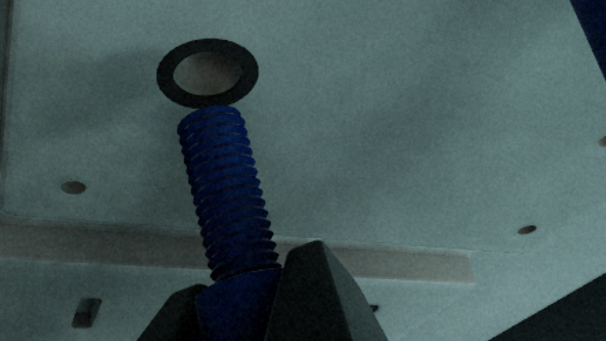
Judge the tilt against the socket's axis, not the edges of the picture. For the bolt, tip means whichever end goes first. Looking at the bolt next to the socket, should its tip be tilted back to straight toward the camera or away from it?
Its tip should be tilted back away from the camera.
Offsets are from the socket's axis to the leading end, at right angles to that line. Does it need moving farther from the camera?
Yes.
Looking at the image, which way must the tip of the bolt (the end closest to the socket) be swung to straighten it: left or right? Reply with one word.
right
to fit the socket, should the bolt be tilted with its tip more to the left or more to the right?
right
